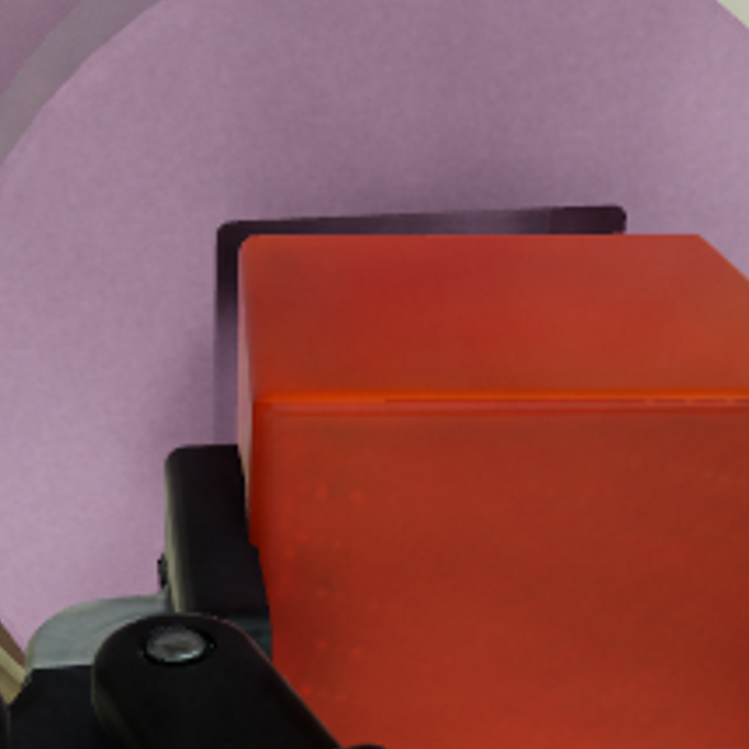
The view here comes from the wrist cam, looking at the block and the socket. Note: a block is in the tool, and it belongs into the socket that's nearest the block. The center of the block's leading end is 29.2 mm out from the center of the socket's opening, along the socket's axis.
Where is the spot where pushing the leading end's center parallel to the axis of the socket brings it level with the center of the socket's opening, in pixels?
[397, 356]

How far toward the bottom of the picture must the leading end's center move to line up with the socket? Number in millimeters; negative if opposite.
7.1

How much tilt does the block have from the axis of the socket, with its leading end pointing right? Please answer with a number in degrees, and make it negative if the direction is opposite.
8

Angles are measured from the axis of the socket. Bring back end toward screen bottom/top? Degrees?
Toward screen bottom, 2°

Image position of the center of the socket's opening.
[413, 406]

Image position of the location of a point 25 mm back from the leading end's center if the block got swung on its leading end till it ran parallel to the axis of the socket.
[527, 546]

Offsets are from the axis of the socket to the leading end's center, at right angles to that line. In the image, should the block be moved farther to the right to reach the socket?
Yes

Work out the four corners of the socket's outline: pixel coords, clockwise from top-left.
[213, 221], [627, 204], [589, 569], [212, 594]

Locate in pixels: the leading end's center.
[459, 446]

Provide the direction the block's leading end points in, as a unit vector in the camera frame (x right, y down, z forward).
[0.02, -0.37, 0.93]
